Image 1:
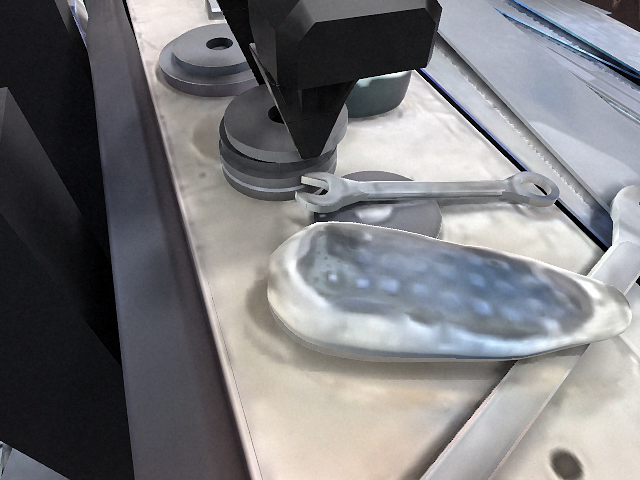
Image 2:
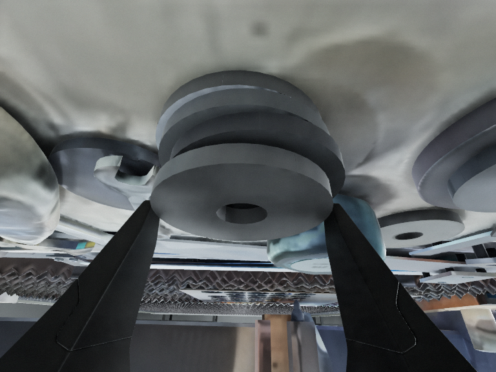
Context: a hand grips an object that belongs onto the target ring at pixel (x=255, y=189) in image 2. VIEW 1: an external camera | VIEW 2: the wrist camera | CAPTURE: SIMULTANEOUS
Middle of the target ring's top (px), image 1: (279, 124)
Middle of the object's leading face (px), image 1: (286, 123)
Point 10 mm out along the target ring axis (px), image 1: (278, 110)
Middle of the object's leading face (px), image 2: (242, 198)
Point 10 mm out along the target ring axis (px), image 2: (254, 210)
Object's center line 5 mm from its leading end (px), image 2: (242, 209)
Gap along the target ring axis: 0.32 cm
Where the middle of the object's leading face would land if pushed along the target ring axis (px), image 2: (242, 192)
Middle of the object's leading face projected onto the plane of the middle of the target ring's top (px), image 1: (287, 128)
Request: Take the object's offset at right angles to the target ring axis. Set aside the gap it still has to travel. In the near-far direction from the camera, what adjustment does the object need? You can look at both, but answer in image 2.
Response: Move it nearer the camera.
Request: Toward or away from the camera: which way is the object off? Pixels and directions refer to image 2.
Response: Away from the camera
